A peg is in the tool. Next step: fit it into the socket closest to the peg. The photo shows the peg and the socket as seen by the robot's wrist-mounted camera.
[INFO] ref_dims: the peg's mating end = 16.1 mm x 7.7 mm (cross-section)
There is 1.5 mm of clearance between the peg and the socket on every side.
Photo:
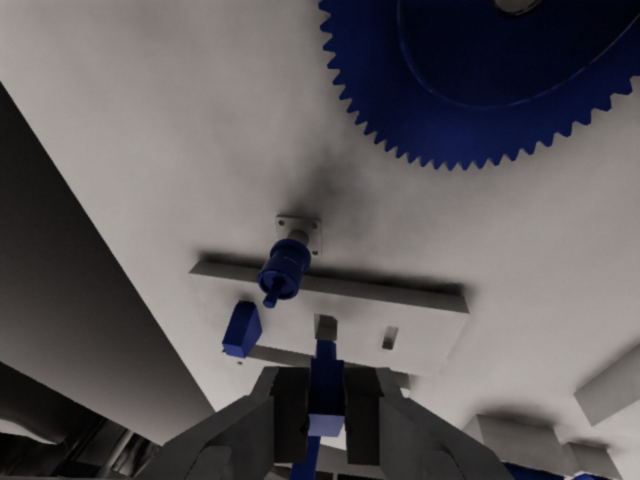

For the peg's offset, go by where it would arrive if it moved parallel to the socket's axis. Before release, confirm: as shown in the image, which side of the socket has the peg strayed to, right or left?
Right

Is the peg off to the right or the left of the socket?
It's off to the right.

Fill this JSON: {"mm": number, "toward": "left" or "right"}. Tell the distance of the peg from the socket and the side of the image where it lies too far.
{"mm": 1.6, "toward": "right"}

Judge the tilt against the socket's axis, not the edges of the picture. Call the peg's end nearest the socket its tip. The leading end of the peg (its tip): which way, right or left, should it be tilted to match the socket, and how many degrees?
Right, 10°

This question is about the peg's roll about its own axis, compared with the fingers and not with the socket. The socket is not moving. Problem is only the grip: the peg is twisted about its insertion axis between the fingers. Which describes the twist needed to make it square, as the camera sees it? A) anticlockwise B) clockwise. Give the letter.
A

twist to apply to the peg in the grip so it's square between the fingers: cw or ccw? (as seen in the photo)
ccw

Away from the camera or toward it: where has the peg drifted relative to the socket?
Toward it

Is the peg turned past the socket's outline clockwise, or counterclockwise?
clockwise

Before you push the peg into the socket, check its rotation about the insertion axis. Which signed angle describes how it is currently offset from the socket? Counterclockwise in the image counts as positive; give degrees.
-6°

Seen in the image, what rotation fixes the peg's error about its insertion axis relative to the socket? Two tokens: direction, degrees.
anticlockwise 6
